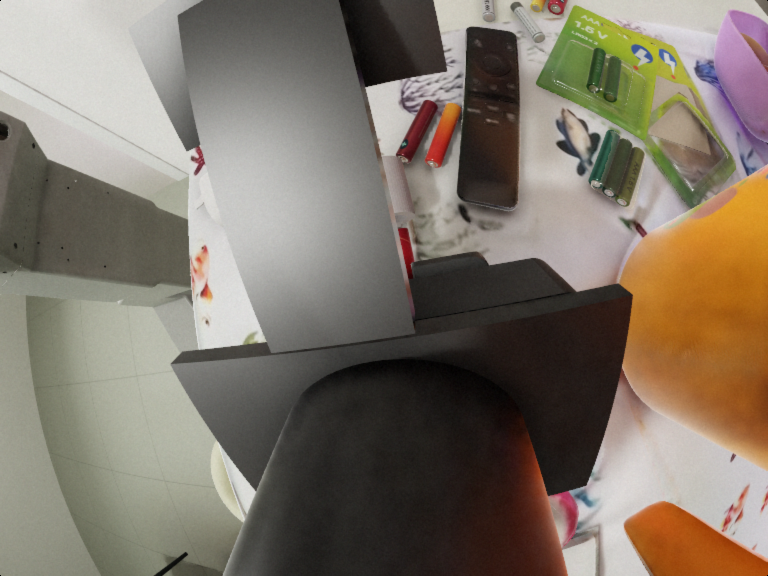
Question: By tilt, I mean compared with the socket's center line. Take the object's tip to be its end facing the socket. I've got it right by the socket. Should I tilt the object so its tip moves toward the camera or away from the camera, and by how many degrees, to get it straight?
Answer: Tip away from the camera, 9°
